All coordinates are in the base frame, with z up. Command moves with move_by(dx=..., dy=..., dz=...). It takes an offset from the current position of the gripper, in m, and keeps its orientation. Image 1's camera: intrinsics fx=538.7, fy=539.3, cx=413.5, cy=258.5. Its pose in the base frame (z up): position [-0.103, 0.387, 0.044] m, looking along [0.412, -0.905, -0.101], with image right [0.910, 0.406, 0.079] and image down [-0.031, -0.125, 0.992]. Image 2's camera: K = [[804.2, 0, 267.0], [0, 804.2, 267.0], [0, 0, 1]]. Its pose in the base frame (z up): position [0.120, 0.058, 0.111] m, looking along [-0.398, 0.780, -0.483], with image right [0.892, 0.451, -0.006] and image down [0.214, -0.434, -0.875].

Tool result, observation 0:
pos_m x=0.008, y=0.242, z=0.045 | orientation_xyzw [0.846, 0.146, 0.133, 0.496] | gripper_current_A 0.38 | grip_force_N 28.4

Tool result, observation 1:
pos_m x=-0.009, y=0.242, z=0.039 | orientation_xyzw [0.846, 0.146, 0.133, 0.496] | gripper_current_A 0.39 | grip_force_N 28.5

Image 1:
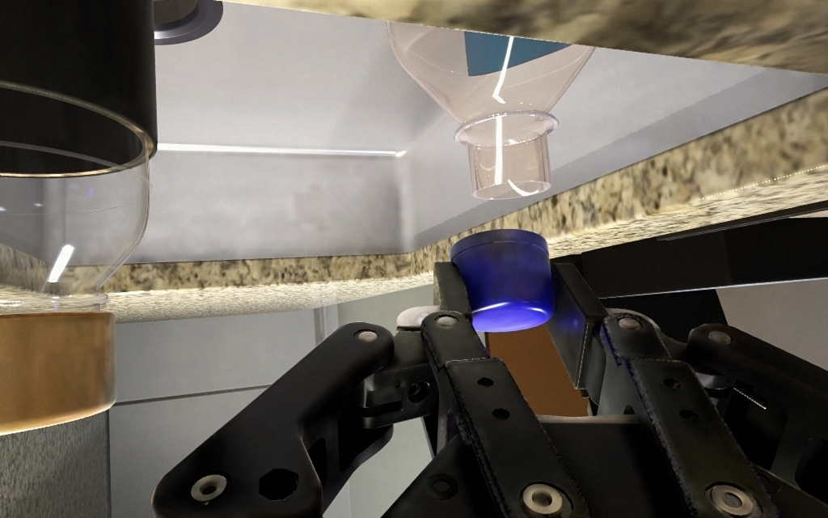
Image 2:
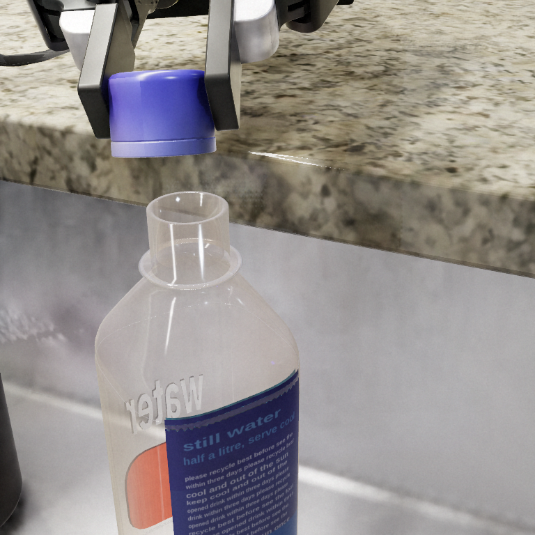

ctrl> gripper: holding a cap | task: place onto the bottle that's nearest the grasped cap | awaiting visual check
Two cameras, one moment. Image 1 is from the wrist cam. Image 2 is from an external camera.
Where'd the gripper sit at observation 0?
x=0.008, y=0.242, z=0.045
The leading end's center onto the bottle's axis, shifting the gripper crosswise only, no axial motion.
move_by(dx=0.004, dy=0.004, dz=0.000)
